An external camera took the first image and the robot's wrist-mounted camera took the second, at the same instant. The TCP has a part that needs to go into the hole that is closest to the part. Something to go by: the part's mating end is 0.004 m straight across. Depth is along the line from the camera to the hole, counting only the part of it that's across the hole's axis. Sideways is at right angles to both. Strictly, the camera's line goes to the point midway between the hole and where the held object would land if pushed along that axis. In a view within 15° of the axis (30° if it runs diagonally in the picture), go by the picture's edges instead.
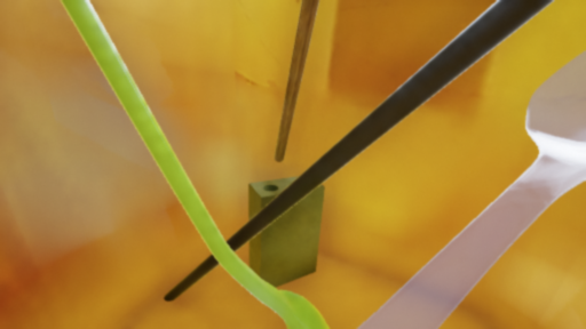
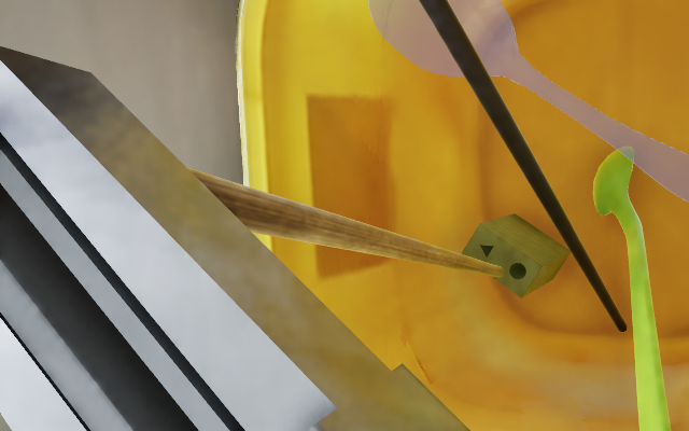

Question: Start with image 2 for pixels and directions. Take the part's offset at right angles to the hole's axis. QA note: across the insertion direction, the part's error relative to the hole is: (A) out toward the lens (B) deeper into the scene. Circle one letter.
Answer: B

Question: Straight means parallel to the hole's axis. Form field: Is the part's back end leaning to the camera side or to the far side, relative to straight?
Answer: The back end leans 9.3° to the camera side.

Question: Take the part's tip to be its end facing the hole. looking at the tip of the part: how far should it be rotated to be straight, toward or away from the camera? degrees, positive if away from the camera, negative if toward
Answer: -9.3°

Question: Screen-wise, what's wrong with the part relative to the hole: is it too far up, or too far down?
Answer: It's too far up on the screen.

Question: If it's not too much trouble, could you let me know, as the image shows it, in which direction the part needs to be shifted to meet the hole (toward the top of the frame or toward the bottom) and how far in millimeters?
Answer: Toward the bottom of the frame, 2 mm

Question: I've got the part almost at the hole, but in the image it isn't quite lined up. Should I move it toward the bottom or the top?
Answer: bottom

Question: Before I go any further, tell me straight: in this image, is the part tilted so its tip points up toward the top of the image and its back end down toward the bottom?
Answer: No

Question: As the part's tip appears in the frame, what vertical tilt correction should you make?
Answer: Tip tilted up
